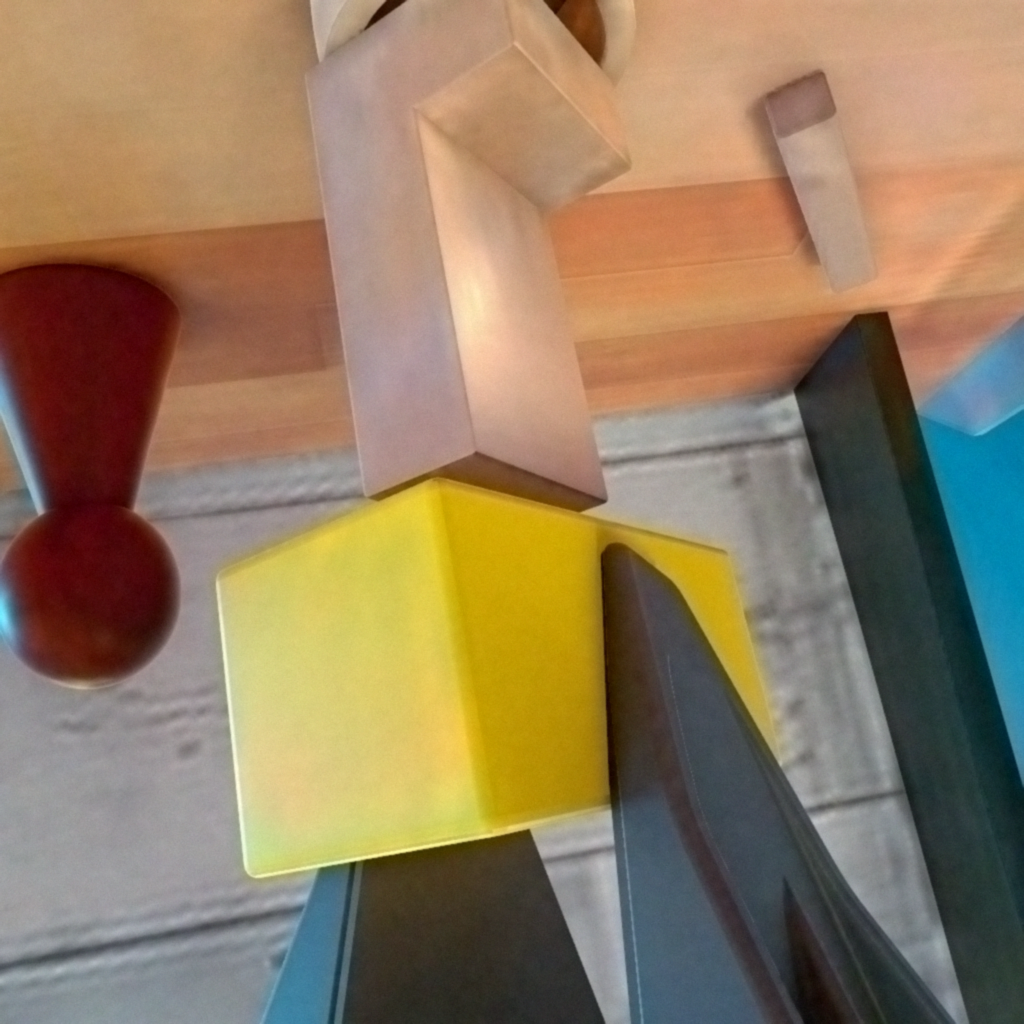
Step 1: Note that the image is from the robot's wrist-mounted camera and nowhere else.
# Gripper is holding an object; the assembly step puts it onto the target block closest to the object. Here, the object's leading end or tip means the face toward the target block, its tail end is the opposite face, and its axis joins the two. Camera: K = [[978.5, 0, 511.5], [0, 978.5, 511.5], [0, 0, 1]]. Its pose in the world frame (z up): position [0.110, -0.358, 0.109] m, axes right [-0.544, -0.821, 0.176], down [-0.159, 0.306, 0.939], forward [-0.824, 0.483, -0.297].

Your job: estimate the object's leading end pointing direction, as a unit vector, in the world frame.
[0.01, 0.00, -1.00]
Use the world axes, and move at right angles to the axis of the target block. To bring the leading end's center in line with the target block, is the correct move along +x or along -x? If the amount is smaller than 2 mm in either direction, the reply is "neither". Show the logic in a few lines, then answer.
Move right ≈ 0.1 mm, along [-0.52, -0.86, 0.00]
Move farther from the camera ≈ 1.5 mm, along [-0.86, 0.52, 0.00]
x: 0.1 × -0.52 + 1.5 × -0.86 = -1.3 mm
Final answer: neither
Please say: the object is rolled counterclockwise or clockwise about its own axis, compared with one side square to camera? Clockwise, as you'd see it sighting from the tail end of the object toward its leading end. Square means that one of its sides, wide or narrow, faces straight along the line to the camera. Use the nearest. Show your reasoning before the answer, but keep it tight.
Across its leading end, its midline runs from (412, 592) to (618, 517)
Square to the camera, that would run from (381, 581) to (634, 533)
So it's rolled about 33° counterclockwise
Final answer: counterclockwise
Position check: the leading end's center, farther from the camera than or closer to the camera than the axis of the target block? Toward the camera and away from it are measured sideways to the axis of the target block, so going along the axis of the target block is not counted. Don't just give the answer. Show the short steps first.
Leading end at (508, 557), target block at (499, 501)
Gap along the axis ≈ 7.3 mm
Pushed straight on, it lands at (497, 497)
Its miss has a component of 4.2 px closer to the camera
Scale that way ≈ 2.7 px/mm
Offset = 4.2 / 2.7 = 1.6 mm
Final answer: closer
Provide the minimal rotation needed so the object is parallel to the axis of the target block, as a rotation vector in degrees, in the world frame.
[0, 1, 0]
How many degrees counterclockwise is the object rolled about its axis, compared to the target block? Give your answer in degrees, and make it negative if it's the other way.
+2
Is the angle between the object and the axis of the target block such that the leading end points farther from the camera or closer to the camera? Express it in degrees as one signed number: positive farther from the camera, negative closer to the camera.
-1
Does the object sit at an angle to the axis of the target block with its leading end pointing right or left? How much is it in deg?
0°
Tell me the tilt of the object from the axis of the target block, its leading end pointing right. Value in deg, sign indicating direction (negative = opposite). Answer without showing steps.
0
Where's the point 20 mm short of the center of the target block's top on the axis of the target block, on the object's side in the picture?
(530, 671)
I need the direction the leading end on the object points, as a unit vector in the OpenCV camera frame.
[-0.18, -0.94, 0.29]
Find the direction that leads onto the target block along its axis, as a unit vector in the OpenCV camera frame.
[-0.18, -0.94, 0.30]
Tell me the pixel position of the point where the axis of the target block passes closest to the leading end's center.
(510, 560)
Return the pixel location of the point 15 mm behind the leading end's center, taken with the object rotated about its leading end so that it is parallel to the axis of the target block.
(532, 690)
